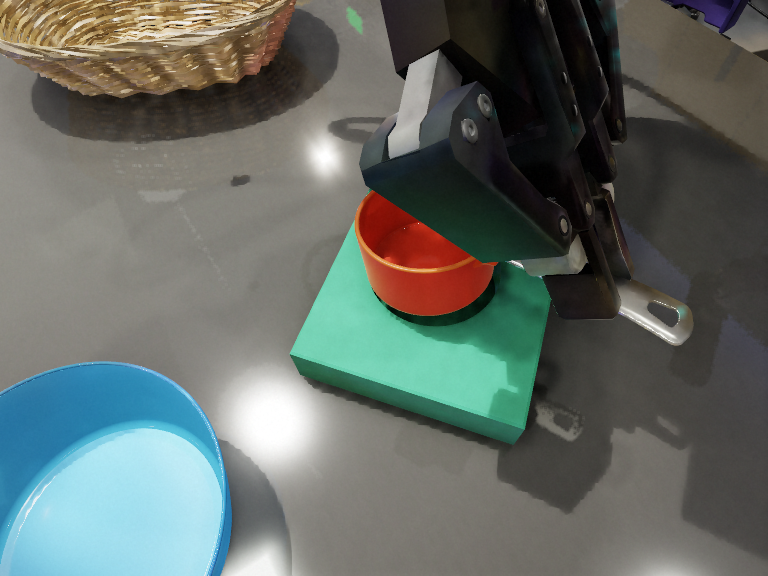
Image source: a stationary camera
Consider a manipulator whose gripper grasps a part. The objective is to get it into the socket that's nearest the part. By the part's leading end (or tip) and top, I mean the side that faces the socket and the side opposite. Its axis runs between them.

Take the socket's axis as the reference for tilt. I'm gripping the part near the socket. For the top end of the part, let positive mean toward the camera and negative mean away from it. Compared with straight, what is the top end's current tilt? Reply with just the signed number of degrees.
-8
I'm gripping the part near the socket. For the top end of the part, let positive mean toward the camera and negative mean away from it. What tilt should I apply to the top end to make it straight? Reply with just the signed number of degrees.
8
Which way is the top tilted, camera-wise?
Away from the camera.
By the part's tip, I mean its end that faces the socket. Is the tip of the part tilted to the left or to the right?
The tip is tilted to the right.
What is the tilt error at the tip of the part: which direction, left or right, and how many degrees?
Right, 4°
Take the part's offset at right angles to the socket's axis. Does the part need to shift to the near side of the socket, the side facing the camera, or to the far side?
far
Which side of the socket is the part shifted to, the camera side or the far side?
The camera side, 3.4 mm.
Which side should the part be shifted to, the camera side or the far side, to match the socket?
The far side, 3.4 mm.
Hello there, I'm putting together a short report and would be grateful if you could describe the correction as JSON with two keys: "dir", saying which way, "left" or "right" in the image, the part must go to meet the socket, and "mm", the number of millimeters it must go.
{"dir": "right", "mm": 2.3}
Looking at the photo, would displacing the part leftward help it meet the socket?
No
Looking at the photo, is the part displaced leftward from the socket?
Yes
